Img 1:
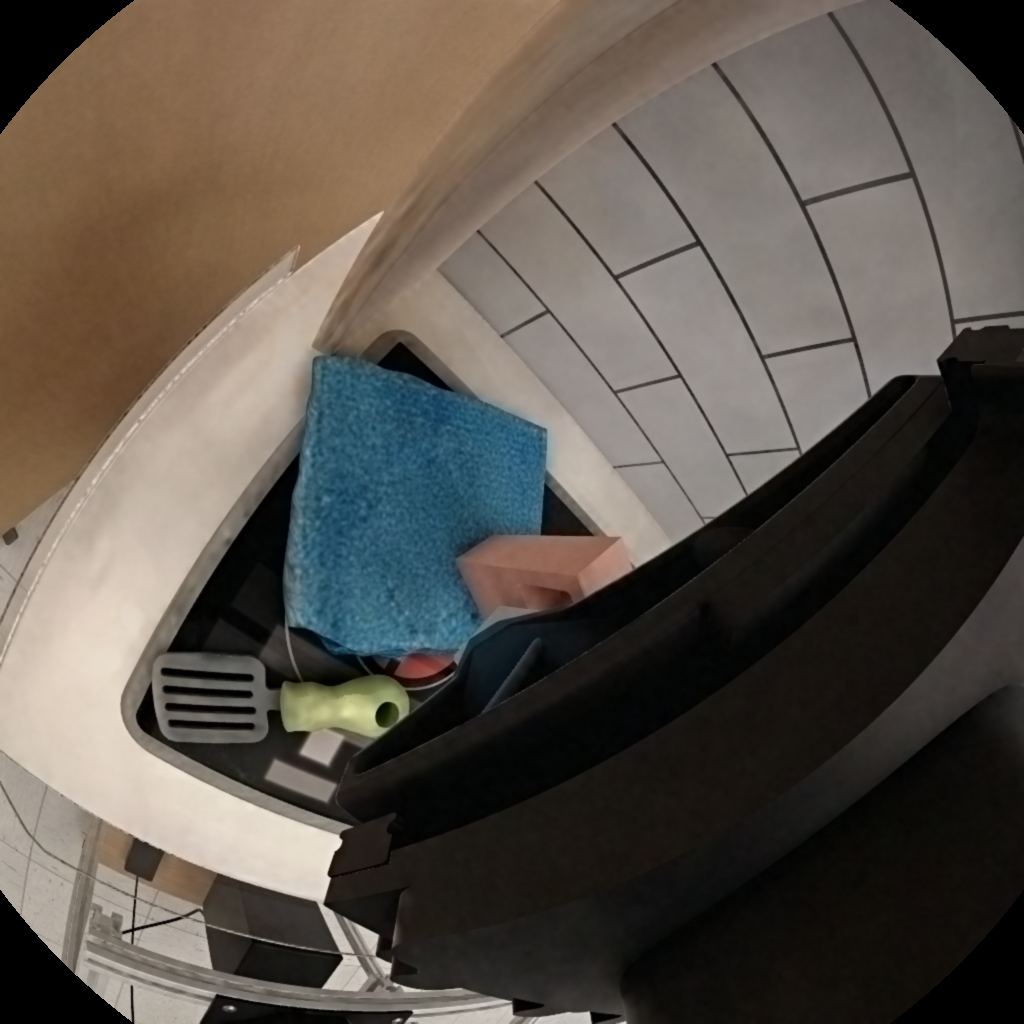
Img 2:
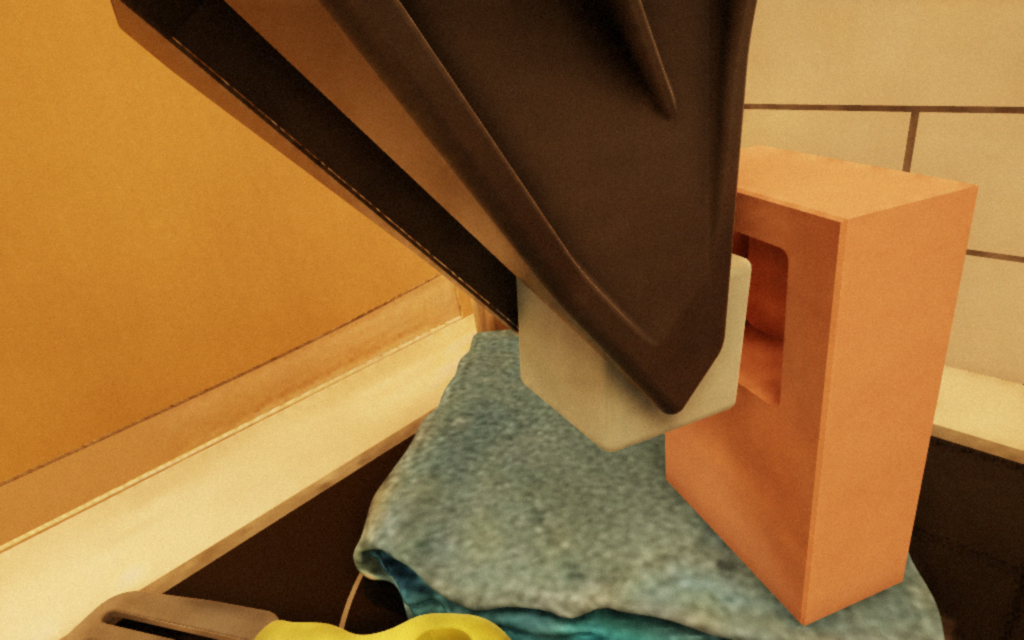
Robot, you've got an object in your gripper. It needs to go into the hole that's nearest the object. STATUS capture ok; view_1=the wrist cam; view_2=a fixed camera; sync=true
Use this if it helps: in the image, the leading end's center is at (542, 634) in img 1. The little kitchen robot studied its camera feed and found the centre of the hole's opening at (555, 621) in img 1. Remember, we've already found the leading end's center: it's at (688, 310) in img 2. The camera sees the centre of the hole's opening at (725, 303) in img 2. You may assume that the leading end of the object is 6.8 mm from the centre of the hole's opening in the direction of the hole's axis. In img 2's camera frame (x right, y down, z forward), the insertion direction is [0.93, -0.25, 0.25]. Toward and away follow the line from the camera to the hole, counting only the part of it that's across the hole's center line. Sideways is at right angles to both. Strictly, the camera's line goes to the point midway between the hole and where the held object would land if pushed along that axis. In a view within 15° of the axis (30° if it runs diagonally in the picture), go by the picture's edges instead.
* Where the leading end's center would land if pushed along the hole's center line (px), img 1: (556, 621)
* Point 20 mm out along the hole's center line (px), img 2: (612, 335)
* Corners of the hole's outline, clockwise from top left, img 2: (677, 208), (790, 251), (779, 411), (678, 341)
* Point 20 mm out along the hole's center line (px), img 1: (509, 659)
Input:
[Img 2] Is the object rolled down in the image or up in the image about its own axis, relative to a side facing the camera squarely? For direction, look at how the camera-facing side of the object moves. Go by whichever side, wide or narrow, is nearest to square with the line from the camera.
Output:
Down
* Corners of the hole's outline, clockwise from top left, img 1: (515, 582), (568, 590), (596, 661), (544, 645)
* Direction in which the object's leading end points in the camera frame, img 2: [0.88, -0.20, 0.42]
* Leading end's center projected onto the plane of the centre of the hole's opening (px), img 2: (725, 299)
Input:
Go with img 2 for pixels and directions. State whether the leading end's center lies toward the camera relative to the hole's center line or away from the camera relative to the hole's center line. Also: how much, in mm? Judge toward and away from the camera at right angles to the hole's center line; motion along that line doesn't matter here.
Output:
0 mm
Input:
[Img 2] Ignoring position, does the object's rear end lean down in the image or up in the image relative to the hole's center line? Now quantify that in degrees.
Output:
1 degree up
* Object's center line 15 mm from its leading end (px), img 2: (609, 330)
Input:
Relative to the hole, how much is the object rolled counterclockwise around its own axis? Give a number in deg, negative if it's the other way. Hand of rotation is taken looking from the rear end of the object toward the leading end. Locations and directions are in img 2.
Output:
0
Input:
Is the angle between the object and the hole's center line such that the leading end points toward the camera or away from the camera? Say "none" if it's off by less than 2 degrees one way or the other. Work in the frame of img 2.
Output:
Away
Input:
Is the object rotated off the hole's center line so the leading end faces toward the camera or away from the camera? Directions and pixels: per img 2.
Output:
Away
